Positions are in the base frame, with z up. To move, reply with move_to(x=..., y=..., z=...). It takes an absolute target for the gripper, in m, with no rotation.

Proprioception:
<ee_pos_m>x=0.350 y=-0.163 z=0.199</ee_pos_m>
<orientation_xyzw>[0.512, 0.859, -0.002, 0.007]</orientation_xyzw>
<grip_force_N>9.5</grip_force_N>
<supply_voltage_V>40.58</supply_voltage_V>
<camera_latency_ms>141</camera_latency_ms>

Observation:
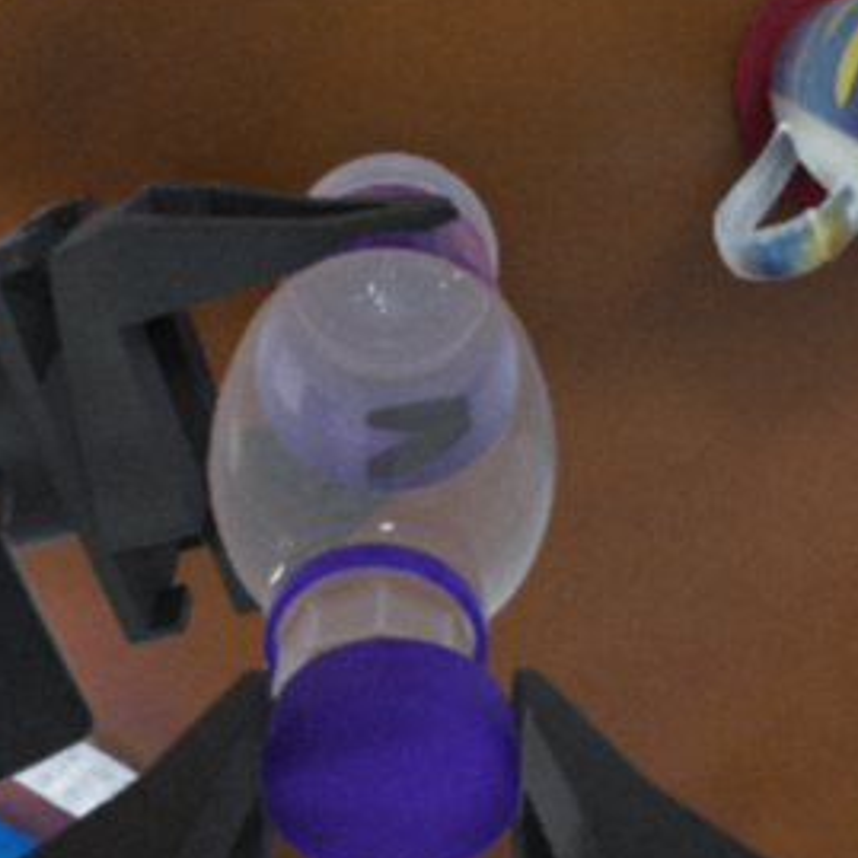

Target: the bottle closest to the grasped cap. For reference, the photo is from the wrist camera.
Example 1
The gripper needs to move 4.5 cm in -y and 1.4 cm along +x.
move_to(x=0.364, y=-0.208, z=0.199)
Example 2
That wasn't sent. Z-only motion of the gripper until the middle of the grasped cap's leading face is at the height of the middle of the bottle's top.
move_to(x=0.350, y=-0.163, z=0.196)
